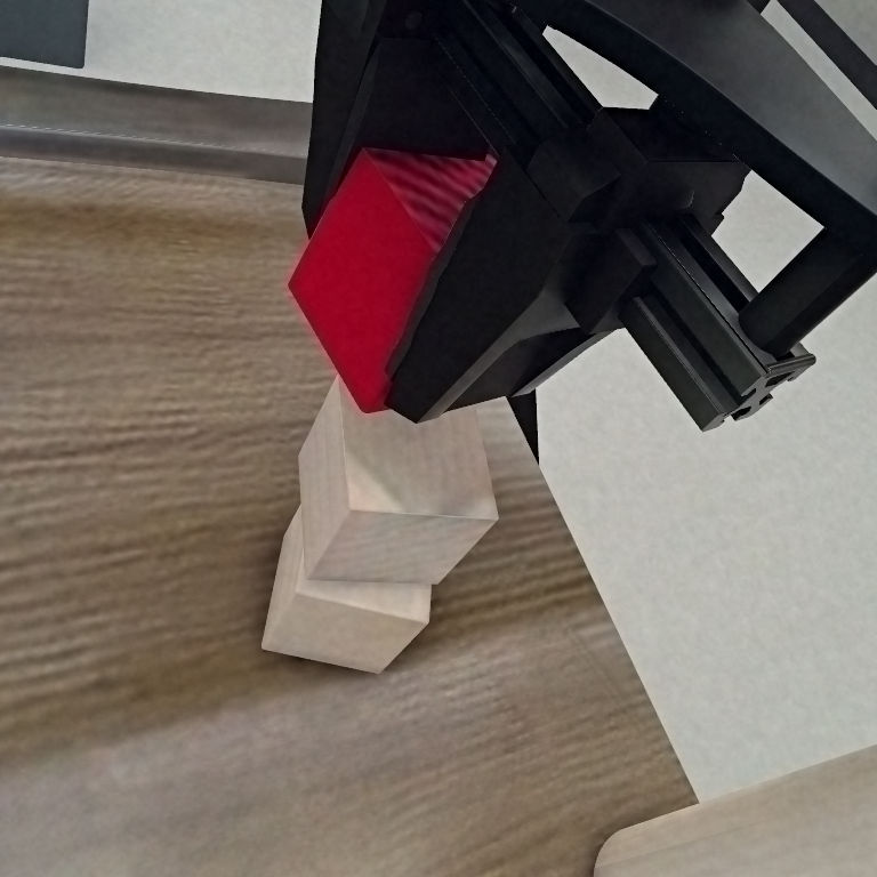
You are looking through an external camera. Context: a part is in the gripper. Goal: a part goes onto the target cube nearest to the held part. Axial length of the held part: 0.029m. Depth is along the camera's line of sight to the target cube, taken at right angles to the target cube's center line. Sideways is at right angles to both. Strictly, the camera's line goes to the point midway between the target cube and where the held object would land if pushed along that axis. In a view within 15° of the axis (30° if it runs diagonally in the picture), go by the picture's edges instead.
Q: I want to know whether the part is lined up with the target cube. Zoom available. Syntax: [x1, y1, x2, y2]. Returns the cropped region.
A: [150, 180, 580, 610]
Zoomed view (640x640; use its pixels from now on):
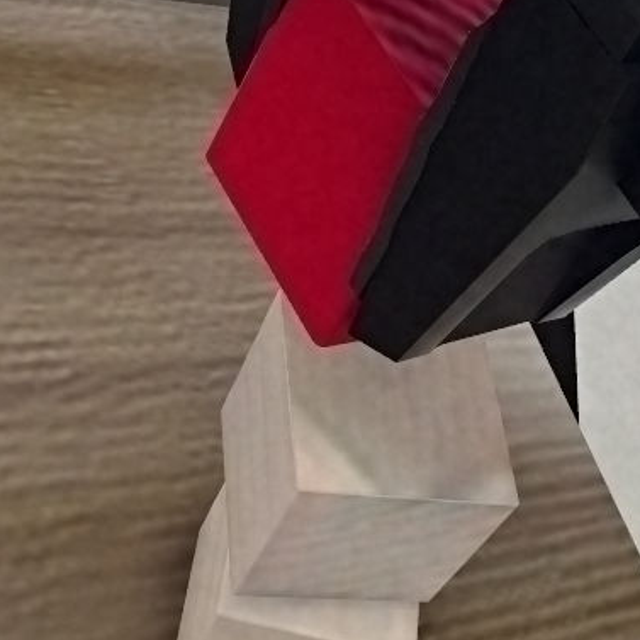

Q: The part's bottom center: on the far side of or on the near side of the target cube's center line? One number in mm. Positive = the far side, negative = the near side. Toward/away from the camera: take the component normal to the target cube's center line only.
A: 3.7

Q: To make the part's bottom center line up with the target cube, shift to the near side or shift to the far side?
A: Near side
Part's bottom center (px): (357, 236)

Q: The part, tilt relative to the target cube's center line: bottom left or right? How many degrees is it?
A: Left, 4°

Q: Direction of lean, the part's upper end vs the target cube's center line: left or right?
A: Right
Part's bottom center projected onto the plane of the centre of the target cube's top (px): (314, 316)
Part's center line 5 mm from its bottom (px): (375, 208)
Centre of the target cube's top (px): (399, 393)

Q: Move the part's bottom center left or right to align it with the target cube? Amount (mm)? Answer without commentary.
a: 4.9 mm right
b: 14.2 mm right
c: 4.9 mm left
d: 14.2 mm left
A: b

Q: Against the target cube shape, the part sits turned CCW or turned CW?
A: CCW

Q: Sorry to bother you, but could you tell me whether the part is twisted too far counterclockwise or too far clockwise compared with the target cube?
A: Counterclockwise
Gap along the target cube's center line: 15.6 mm

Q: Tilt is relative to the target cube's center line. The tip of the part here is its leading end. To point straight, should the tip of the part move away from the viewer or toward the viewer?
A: away

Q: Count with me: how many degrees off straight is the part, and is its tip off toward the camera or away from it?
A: 5 degrees, toward the camera.
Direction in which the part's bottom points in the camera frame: [-0.48, 0.58, 0.66]
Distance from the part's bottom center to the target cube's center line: 14.7 mm
